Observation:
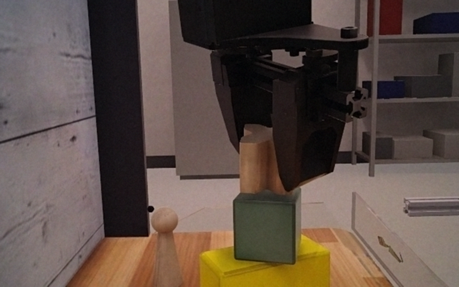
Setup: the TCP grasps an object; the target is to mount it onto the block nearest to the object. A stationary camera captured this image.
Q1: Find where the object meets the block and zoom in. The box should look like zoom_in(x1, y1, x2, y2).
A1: zoom_in(190, 100, 310, 220)
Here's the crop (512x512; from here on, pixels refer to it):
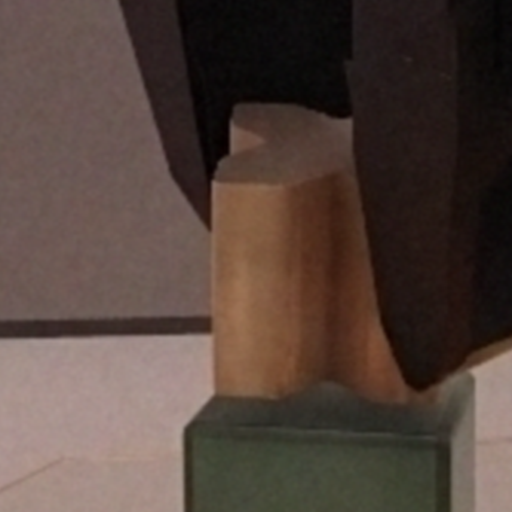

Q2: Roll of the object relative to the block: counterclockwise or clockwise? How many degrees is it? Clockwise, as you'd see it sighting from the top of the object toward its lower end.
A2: counterclockwise, 7 deg

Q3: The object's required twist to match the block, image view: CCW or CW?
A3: CW

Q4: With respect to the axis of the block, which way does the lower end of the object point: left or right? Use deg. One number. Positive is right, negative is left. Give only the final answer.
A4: -2

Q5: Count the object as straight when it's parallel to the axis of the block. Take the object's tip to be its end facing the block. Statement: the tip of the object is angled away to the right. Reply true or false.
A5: false

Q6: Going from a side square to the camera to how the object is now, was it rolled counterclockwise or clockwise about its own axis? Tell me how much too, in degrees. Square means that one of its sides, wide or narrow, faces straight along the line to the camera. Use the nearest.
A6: clockwise, 2 deg

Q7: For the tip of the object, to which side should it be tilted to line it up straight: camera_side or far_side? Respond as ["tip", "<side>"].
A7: ["tip", "camera_side"]

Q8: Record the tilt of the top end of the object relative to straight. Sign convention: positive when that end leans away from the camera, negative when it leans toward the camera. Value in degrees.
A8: -14°

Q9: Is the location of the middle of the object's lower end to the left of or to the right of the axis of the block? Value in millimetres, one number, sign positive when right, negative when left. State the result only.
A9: -0.3

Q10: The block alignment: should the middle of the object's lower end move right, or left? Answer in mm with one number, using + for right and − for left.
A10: 0.3
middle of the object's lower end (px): [332, 348]
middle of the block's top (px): [335, 393]
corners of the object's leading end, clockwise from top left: [234, 295], [442, 305], [444, 408], [211, 396]
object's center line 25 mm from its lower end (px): [337, 144]
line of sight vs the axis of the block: 74 deg
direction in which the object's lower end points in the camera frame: [0.02, 0.92, 0.39]
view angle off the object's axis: 62 deg
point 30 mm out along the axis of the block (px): [333, 132]
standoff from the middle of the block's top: 5.3 mm
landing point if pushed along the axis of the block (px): [333, 393]
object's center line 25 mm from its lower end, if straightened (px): [330, 130]
